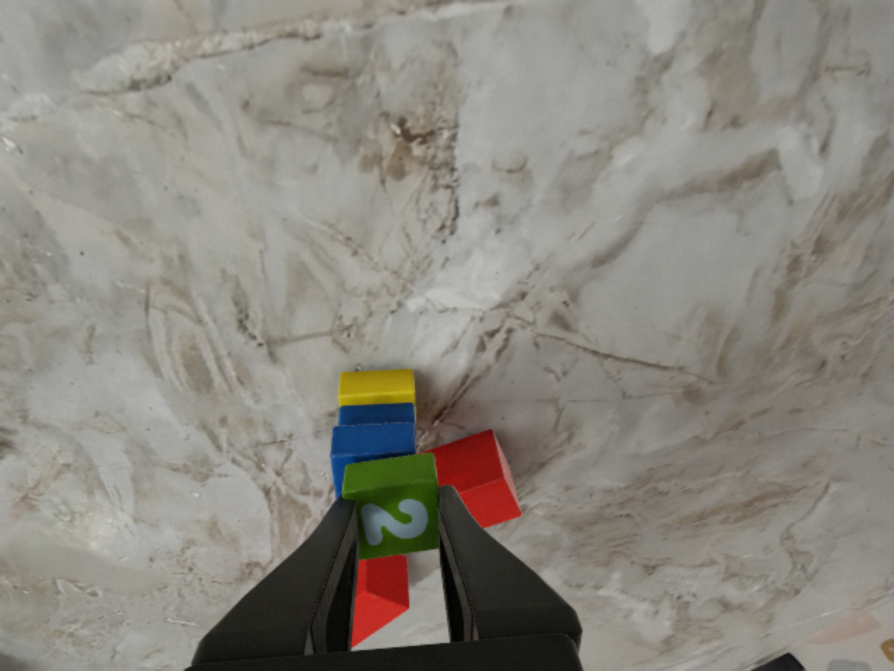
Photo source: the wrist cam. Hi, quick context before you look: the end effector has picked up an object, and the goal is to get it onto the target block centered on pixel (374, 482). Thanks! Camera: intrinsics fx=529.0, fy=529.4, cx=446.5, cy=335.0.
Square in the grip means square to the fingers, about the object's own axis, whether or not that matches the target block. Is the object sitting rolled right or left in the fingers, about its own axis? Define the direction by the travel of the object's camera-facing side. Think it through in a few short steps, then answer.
Across its leading end, its midline runs from (352, 497) to (438, 485)
Square in the fingers, that would run from (351, 494) to (438, 488)
So it's rolled about 6° left
Answer: Left
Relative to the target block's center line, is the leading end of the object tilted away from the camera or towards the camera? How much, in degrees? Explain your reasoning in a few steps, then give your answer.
Leading end at (395, 491)
10 mm back along its center line: (395, 512)
If it were straight, that would be at (396, 517)
The difference has a component of 3.8 px towards the camera
At about 2.0 px/mm, that's 3.8 / 2.0 = 1.9 mm
Its back end leans asin(1.9 / 10) = 11° that way, so its leading end points away from the camera
Answer: Away, 11°
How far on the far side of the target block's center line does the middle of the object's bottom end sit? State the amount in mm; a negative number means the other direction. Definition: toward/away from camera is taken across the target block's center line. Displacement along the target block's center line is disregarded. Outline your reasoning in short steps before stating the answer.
Leading end at (395, 491), target block at (374, 482)
Gap along the axis ≈ 4.8 mm
Pushed straight on, it lands at (395, 480)
Its miss has a component of 1.3 px towards the camera
Scale that way ≈ 1.97 px/mm
Offset = 1.3 / 1.97 = 0.7 mm
Answer: -0.7
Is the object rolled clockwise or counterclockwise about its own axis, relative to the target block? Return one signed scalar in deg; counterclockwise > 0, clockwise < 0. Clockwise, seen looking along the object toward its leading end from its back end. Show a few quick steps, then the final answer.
Across its leading end, its midline runs from (352, 497) to (438, 485)
Matched to the target block, that would run from (351, 494) to (438, 488)
So it's rolled about 6° counterclockwise
Answer: 6
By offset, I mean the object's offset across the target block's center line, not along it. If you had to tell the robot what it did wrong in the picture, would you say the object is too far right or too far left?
I'd say it's too far right.
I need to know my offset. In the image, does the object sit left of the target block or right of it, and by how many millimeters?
Right of it, 6.9 mm
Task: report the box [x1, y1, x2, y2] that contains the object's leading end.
[344, 450, 443, 530]
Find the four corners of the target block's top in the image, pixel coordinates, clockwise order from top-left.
(328, 456), (415, 450), (416, 505), (336, 511)
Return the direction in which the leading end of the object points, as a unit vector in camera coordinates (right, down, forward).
[-0.09, -0.40, 0.91]
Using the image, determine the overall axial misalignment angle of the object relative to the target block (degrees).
11°
